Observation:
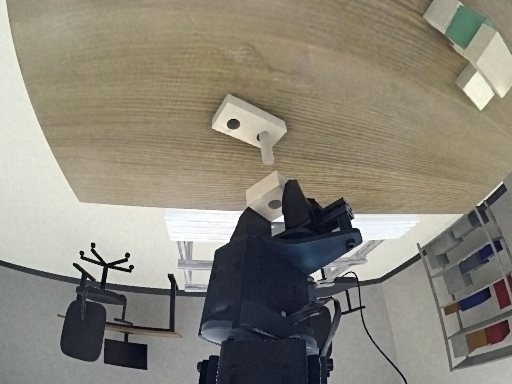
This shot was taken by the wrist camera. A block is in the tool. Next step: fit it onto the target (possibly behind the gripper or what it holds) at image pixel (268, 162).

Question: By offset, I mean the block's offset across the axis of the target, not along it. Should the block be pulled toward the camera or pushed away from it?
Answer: pulled
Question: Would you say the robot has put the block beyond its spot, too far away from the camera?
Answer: Yes
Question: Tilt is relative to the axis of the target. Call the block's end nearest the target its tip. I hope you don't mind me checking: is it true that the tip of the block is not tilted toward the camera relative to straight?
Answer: Yes
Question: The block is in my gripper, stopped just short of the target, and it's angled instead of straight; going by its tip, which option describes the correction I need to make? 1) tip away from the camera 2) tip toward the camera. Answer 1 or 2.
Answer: 2
